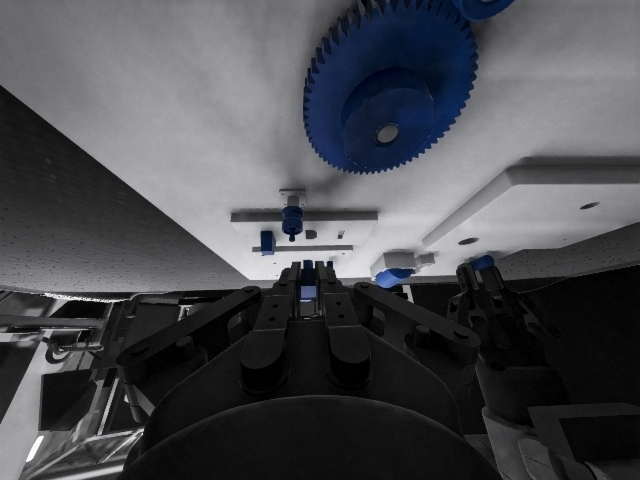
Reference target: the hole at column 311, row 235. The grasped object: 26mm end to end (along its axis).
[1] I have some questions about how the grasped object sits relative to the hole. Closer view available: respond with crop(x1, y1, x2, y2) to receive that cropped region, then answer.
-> crop(250, 220, 370, 340)
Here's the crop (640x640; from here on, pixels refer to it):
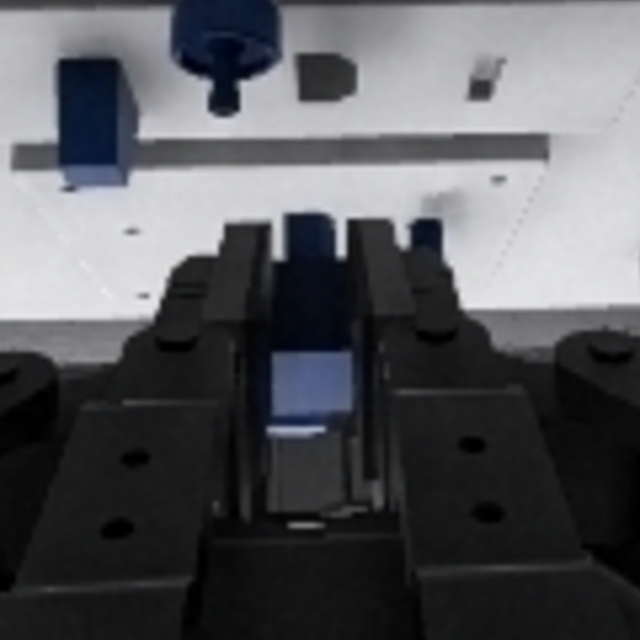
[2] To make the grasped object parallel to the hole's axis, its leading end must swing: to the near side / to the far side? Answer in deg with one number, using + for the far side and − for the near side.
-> -15
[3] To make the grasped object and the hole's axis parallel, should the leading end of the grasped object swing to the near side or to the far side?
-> near side
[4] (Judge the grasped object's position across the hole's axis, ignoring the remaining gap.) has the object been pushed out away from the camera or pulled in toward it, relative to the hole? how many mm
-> pushed out away from the camera, 9.7 mm
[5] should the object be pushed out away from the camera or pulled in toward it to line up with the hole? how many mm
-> pulled in toward the camera, 9.7 mm
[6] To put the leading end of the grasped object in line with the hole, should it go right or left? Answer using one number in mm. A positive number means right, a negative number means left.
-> 2.8
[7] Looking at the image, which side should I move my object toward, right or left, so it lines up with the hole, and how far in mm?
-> Right, 2.8 mm
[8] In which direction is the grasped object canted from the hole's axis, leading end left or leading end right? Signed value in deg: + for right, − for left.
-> -1
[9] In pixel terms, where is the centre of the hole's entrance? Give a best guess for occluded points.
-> [325, 80]
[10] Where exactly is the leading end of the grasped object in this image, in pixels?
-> [310, 239]
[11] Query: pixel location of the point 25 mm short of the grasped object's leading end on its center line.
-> [312, 379]
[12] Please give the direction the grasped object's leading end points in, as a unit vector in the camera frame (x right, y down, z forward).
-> [-0.06, -0.77, 0.64]
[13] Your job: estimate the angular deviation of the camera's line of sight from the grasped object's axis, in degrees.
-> 57°
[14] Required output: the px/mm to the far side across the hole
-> 2.6
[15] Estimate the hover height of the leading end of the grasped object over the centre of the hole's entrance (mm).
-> 24.7 mm
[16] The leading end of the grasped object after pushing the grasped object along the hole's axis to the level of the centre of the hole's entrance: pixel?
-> [309, 104]
